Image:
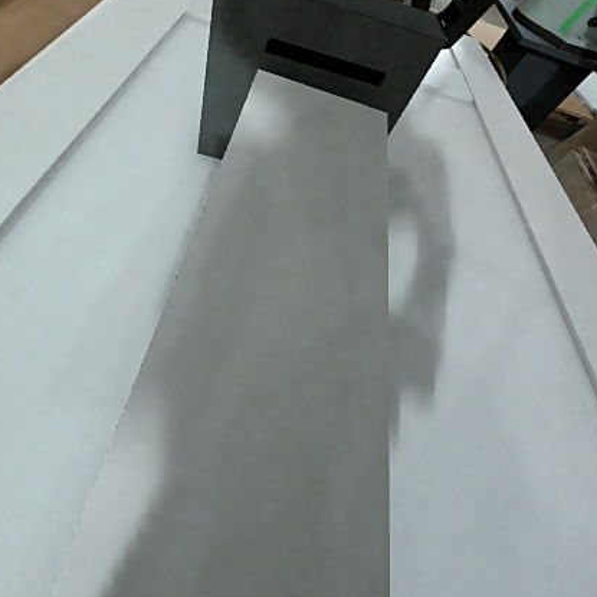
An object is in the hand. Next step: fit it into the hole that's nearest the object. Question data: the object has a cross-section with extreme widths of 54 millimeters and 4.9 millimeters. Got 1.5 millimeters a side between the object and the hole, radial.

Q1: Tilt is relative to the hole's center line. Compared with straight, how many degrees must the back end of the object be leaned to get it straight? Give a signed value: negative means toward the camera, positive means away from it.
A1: -6°
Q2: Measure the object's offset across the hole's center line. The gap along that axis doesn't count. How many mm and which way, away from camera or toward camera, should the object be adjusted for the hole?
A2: 2 mm away from the camera.
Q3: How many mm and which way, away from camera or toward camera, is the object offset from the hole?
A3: 2 mm toward the camera.
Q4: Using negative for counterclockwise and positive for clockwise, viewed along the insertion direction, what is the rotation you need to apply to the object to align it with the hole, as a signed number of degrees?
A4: -2°
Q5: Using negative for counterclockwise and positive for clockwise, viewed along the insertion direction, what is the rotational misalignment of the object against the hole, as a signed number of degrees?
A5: +2°
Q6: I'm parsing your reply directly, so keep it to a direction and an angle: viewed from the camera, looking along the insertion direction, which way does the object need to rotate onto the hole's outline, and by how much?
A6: counterclockwise 2°
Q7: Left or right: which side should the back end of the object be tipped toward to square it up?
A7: Right
